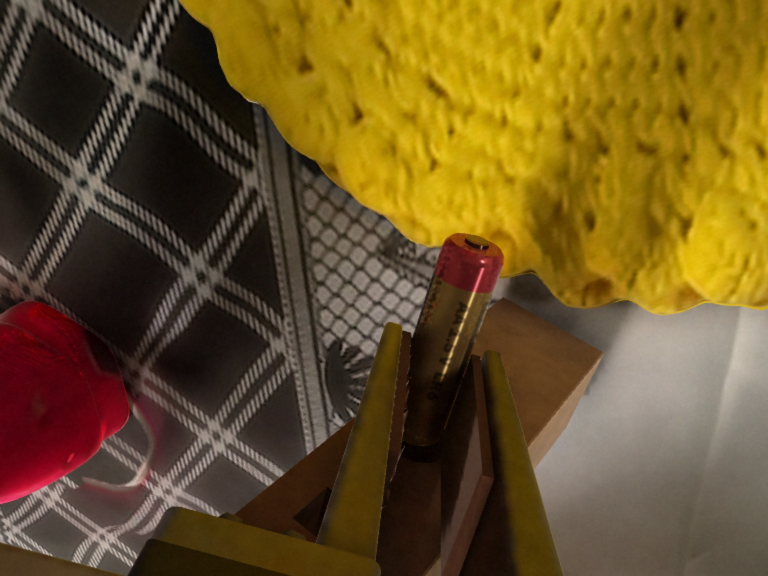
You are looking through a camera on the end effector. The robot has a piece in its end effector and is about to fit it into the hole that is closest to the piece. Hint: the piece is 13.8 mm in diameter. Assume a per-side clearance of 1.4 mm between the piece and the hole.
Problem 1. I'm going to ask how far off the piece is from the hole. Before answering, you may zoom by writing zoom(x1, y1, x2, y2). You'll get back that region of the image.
zoom(290, 230, 560, 500)
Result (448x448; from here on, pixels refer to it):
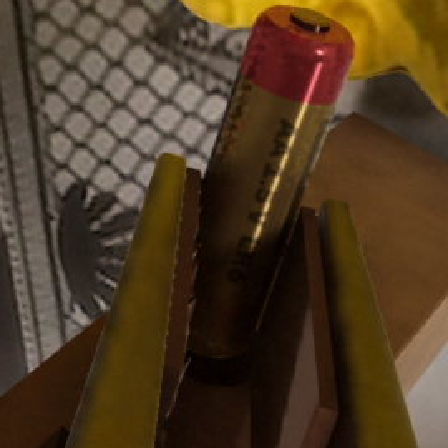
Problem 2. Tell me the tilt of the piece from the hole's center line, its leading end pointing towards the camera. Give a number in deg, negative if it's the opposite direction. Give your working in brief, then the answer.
Leading end at [203, 330]
50 mm back along its center line: [311, 16]
If it were straight, that would be at [306, 40]
The difference has a component of 28.0 px away from the camera
At about 3.65 px/mm, that's 28.0 / 3.65 = 7.7 mm
Its rear end leans asin(7.7 / 50) = 9° that way, so its leading end points towards the camera
Final answer: 9
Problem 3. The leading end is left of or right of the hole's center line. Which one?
Left
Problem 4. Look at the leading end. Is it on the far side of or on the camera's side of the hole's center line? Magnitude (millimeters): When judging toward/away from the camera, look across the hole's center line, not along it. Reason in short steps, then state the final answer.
Leading end at [203, 330], hole at [211, 343]
Gap along the axis ≈ 4.4 mm
Pushed straight in, it lands at [196, 352]
Its miss has a component of 13.2 px towards the camera
Scale that way ≈ 4.68 px/mm
Offset = 13.2 / 4.68 = 2.8 mm
Final answer: Camera's side, 2.8 mm
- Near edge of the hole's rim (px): [197, 381]
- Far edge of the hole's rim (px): [223, 308]
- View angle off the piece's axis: 57°
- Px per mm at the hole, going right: 6.8
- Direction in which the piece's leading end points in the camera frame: [-0.26, 0.88, 0.40]
